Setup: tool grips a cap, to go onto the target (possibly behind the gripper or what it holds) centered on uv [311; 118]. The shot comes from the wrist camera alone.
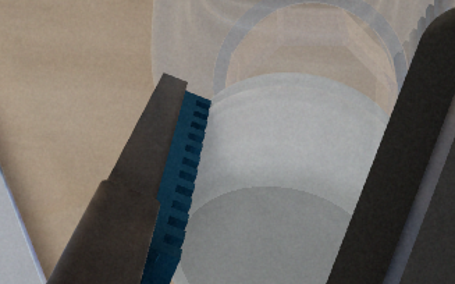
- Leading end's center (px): (297, 157)
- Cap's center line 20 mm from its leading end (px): (279, 254)
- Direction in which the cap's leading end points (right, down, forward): [0.17, -0.62, 0.76]
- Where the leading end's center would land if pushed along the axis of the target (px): (295, 133)
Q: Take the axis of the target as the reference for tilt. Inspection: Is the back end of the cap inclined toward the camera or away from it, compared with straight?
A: The back end is inclined 17° away from the camera.
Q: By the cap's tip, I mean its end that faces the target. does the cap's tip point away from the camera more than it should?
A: no
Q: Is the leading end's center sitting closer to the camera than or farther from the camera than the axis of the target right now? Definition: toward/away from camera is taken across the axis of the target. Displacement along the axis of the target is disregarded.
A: Farther
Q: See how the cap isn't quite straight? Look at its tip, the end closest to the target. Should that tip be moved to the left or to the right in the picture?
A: Left
